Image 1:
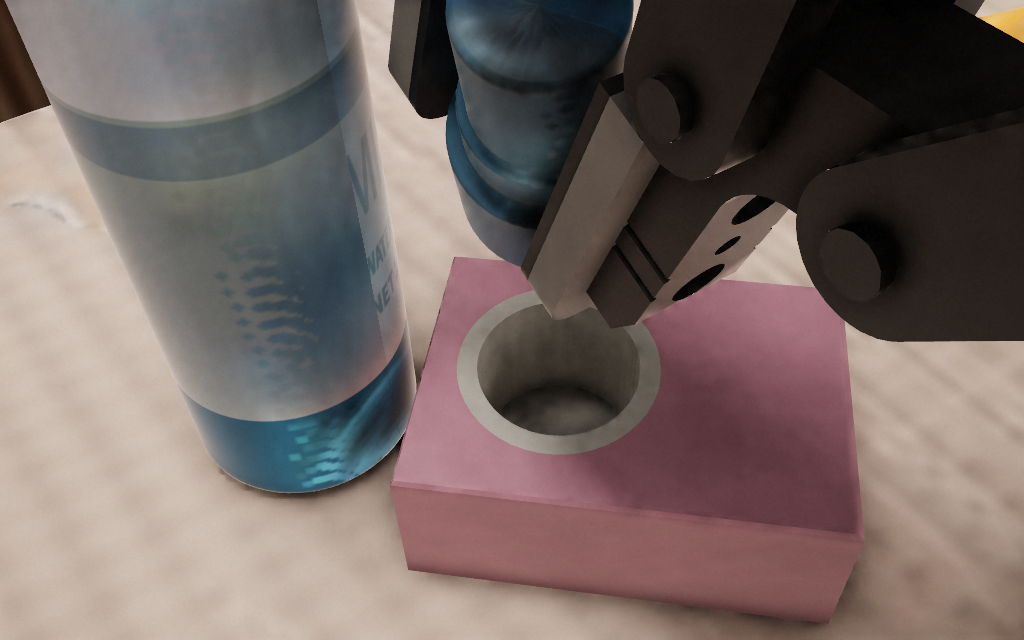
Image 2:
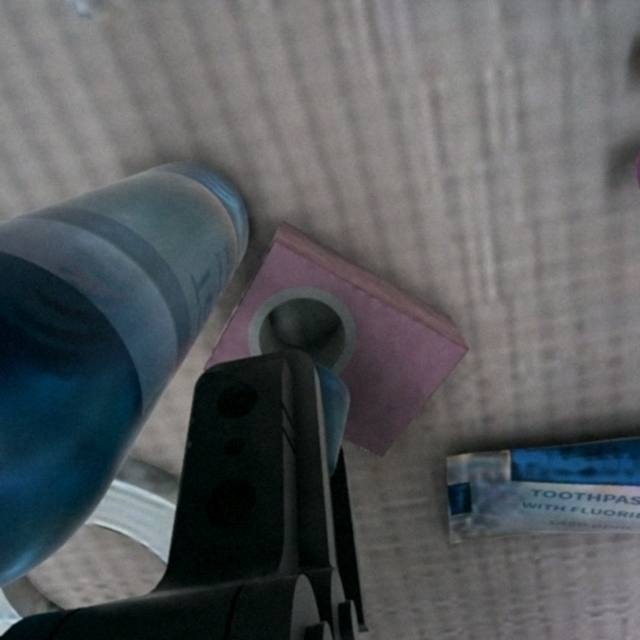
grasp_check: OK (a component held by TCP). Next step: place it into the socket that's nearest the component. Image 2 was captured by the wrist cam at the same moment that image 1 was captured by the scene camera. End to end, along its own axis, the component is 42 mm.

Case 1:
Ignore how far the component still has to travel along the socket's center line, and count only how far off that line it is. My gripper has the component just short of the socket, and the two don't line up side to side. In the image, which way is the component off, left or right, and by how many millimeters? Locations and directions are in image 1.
Left, 0.9 mm
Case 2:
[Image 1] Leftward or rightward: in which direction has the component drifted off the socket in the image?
Leftward
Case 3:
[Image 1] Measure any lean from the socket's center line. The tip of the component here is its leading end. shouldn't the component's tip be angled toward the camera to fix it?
yes
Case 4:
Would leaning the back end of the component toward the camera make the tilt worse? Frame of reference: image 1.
Yes
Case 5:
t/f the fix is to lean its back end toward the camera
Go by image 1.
false
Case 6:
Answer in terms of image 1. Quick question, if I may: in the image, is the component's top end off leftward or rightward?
It is off 1.7° leftward.
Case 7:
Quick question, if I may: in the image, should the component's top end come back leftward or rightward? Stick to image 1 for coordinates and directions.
It should come back 1.7° rightward.
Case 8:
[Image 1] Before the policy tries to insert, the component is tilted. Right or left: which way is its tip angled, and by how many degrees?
Right, 1.7 degrees
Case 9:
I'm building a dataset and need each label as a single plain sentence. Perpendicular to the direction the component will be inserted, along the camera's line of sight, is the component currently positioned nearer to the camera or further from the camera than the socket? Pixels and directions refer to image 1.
It is positioned further from the camera.
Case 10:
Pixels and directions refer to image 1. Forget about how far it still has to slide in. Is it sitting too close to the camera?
No
